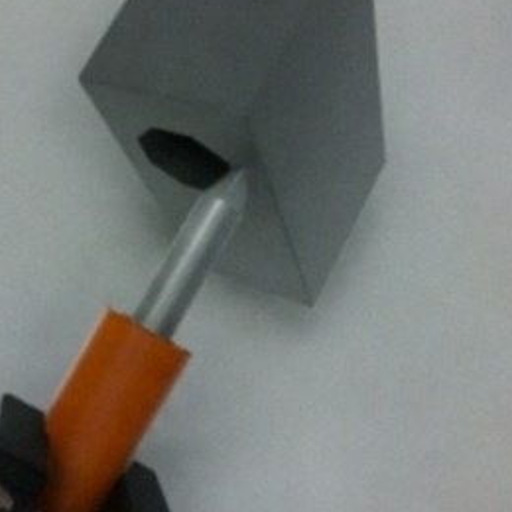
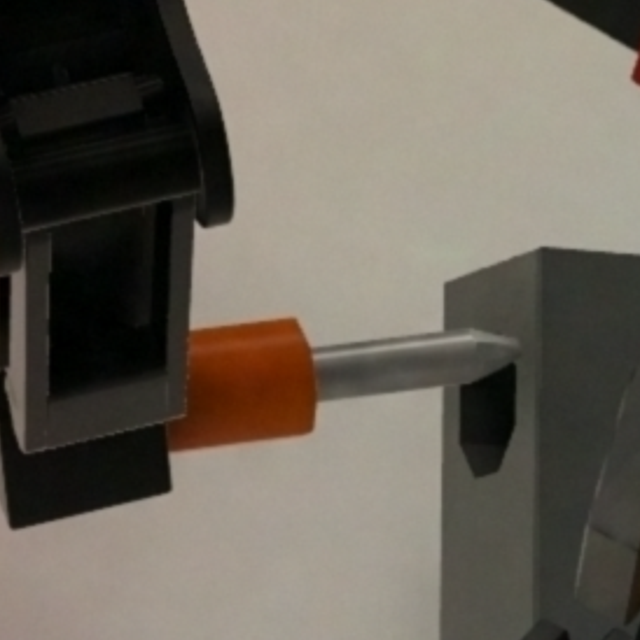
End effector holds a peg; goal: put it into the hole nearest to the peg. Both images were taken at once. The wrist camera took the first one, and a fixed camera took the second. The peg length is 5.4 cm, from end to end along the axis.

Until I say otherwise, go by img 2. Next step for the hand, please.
Tilt the peg's rear end 11 deg up in the image and 5 deg towards the camera, pivoting on its leading end. Move the peg 6.6 mm down in the image and 10.3 mm away from the camera. Then push it straight in.
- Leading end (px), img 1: [243, 167]
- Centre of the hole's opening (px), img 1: [187, 162]
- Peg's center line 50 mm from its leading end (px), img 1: [64, 476]
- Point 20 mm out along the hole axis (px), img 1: [124, 272]
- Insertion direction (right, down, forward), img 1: [0.49, -0.85, 0.18]
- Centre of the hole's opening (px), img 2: [487, 405]
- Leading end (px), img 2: [519, 349]
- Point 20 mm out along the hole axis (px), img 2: [324, 393]
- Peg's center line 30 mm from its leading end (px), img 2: [265, 381]
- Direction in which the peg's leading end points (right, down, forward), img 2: [0.93, -0.13, 0.34]
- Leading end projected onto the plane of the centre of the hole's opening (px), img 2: [527, 349]
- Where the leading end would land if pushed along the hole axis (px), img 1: [246, 162]
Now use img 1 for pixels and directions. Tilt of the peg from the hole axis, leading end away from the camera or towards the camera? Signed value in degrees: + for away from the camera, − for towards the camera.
-12
